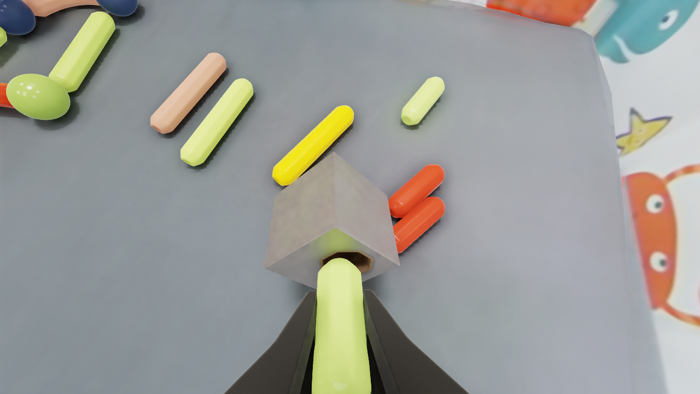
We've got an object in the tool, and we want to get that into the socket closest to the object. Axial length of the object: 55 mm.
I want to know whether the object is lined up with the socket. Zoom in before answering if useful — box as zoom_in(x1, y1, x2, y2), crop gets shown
zoom_in(250, 154, 490, 394)
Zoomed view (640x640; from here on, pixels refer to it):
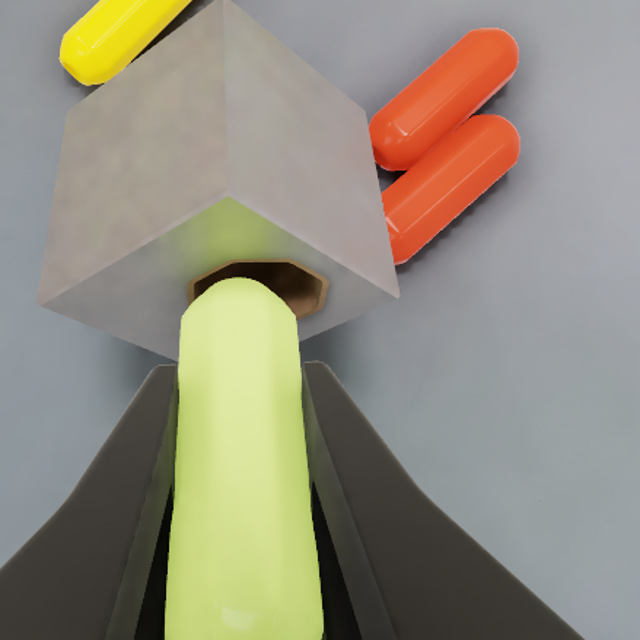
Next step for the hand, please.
Swing the object's back end 10 deg away from the camera, pivoting on its leading end. Shift the object 3.2 mm right and 1.7 mm away from the camera. Then push it straight in.
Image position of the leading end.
[237, 299]
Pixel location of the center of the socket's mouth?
[257, 296]
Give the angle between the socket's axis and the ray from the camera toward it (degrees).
61 deg
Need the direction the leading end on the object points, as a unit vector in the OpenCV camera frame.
[-0.04, -0.61, 0.79]
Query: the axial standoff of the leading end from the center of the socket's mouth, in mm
1.4 mm
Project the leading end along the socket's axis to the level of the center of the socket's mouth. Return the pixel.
[237, 291]
